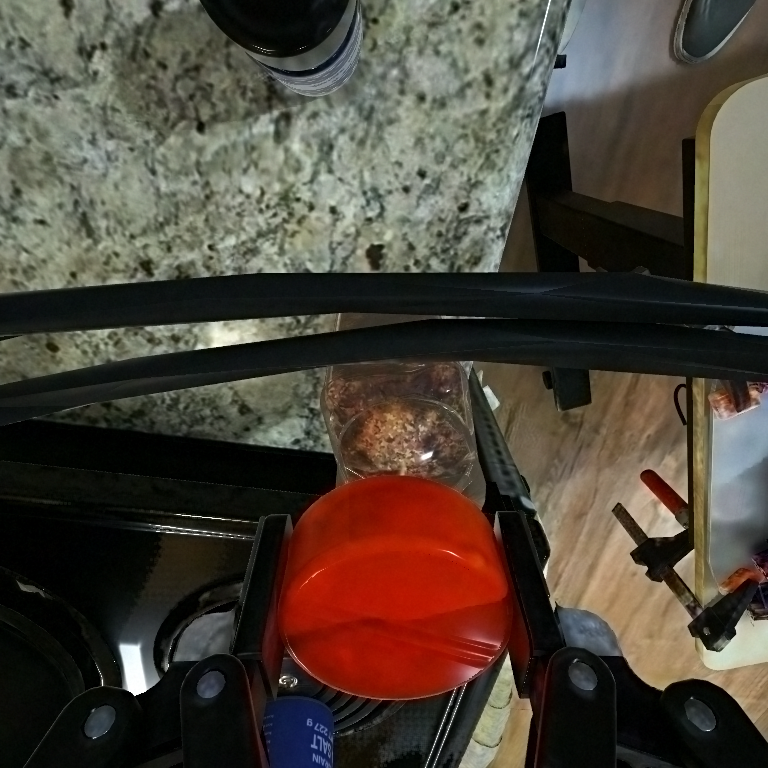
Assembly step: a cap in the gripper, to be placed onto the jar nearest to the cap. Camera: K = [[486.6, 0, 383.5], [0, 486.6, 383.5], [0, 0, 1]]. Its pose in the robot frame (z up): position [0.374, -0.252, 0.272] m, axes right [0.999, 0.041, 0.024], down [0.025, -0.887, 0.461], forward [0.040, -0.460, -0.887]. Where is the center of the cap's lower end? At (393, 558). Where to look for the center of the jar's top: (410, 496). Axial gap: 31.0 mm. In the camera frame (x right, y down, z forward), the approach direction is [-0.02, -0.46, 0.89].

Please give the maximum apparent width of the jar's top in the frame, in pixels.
151

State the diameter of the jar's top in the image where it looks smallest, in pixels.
118

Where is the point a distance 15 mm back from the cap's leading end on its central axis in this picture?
(394, 605)

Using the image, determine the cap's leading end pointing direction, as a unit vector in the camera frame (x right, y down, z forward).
[-0.01, -0.45, 0.89]

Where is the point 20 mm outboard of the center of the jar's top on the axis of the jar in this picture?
(415, 541)

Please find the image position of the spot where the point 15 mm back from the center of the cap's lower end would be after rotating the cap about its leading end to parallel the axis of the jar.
(395, 605)

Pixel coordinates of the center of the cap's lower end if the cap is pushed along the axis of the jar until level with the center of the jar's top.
(389, 484)

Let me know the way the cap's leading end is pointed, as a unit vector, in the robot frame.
[0.02, -0.01, -1.00]

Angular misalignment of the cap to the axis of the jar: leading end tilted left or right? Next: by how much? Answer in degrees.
1° right

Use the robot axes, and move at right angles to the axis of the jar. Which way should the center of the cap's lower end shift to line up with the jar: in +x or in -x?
+x

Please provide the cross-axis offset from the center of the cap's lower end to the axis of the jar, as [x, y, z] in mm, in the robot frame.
[7.2, -4.9, 0.0]

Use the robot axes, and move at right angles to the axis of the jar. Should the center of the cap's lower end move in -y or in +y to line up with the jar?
-y

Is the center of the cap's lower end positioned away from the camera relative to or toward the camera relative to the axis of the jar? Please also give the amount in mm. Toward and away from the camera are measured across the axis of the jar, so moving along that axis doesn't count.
5.7 mm toward

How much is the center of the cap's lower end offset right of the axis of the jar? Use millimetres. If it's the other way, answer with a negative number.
-6.6
